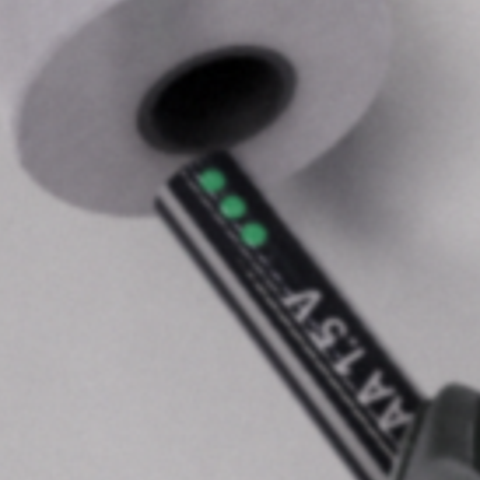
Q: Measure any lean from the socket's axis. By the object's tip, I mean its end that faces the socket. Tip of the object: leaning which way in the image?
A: Left
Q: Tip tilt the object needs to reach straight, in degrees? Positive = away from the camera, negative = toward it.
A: +8.7°
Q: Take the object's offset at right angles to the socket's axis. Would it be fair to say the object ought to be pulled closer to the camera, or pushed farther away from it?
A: pulled
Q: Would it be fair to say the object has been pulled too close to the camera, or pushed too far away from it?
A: pushed
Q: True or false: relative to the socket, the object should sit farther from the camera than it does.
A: False
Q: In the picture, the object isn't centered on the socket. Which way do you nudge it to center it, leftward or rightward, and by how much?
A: Rightward, 5.5 mm
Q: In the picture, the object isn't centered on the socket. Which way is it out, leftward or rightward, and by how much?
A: Leftward, 5.5 mm
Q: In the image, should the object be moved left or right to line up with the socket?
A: Right
